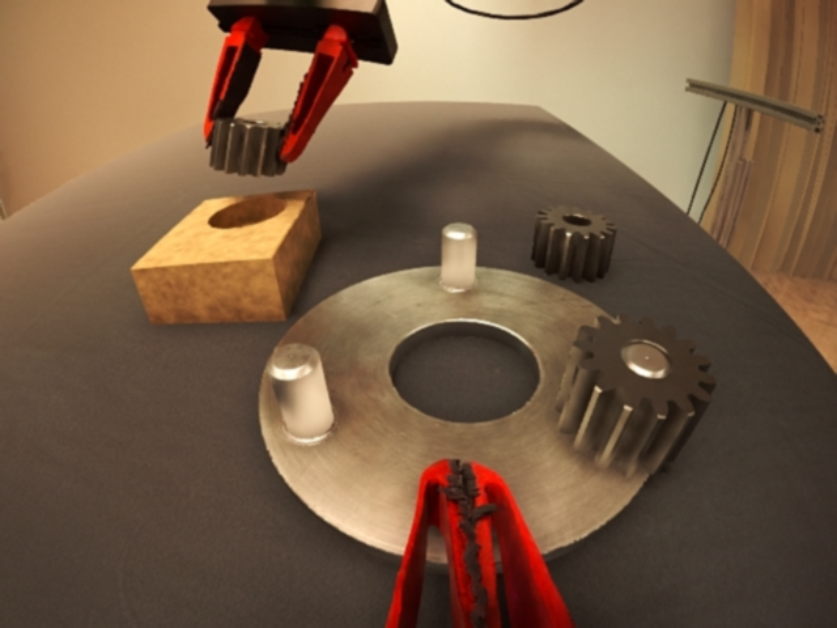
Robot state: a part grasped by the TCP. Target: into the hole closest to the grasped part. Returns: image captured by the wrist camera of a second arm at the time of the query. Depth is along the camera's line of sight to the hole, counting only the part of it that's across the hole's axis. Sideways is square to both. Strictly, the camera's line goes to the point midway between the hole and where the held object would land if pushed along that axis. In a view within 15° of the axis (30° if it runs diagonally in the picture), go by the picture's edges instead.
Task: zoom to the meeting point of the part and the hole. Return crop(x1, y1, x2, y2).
crop(170, 100, 370, 300)
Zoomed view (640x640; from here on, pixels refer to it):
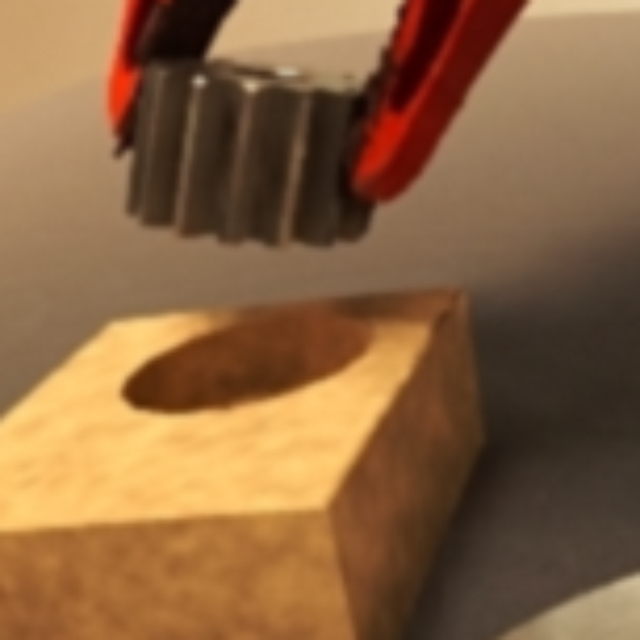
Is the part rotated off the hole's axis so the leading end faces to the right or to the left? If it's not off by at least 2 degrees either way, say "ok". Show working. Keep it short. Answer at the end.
Leading end at (247, 219)
20 mm back along its center line: (264, 104)
If it were straight, that would be at (229, 106)
The difference has a component of 35.1 px to the right
At about 5.97 px/mm, that's 35.1 / 5.97 = 5.9 mm
Its tail end leans asin(5.9 / 20) = 17° that way, so its leading end points to the left
So: Left
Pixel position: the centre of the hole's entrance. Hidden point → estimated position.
(246, 360)
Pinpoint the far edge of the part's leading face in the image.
(242, 195)
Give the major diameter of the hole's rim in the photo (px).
261 px
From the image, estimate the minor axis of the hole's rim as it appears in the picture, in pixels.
80 px
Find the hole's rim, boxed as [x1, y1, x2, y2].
[122, 314, 375, 414]
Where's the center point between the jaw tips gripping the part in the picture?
(252, 176)
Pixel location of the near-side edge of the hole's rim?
(254, 403)
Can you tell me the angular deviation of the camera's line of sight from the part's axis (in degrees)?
78 degrees
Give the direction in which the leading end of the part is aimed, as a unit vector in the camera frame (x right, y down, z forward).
[-0.26, 0.85, 0.46]
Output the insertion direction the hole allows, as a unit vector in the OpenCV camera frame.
[0.02, 0.82, 0.57]
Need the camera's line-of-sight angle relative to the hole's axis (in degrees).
72 degrees
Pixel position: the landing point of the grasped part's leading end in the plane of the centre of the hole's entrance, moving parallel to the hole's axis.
(266, 329)
